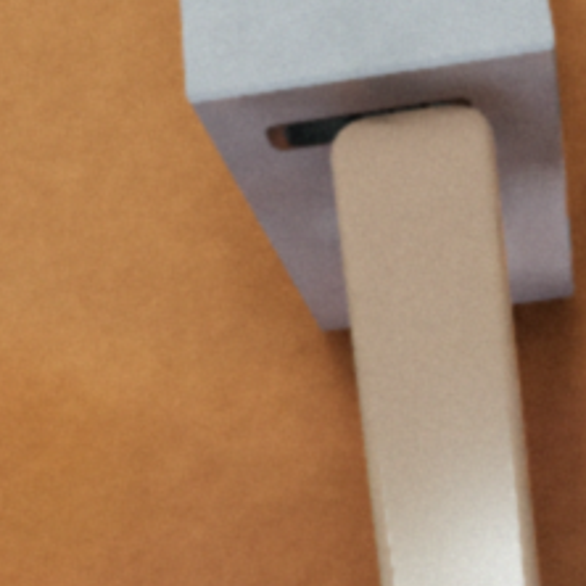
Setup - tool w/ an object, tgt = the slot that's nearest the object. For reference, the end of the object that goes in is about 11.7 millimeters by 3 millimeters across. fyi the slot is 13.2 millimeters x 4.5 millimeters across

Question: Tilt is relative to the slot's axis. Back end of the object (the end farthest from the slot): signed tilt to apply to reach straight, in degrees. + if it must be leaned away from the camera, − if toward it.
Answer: 21°
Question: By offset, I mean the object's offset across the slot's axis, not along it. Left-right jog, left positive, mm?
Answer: 2.9 mm
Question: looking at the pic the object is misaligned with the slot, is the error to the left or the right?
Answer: to the right
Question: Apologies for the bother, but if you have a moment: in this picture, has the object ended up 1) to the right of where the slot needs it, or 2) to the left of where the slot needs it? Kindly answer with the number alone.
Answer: 1
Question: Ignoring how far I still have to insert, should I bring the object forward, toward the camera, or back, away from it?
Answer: I should bring it back.
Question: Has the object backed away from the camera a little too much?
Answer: No
